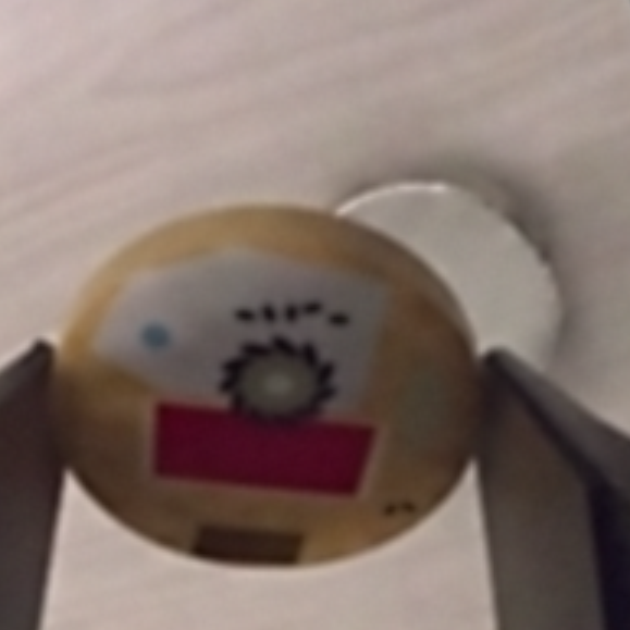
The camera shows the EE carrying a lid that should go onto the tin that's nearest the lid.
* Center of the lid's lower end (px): [266, 393]
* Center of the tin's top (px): [421, 320]
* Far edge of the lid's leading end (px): [237, 532]
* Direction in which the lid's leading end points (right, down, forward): [0.04, -0.62, 0.78]
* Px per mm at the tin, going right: 4.2
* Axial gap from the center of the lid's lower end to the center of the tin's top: 69.9 mm
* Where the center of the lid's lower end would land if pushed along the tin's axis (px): [320, 265]
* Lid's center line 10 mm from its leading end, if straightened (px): [255, 421]
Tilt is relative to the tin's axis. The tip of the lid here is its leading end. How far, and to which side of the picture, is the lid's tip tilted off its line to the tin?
11.0° to the left
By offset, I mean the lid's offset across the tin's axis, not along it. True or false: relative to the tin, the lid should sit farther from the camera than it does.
True
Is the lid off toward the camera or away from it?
toward
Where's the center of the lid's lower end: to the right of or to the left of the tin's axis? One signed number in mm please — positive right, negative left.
-26.2
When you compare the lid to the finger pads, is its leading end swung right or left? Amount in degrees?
0.3° right
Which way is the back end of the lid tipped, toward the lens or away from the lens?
Away from the lens
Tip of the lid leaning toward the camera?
Yes
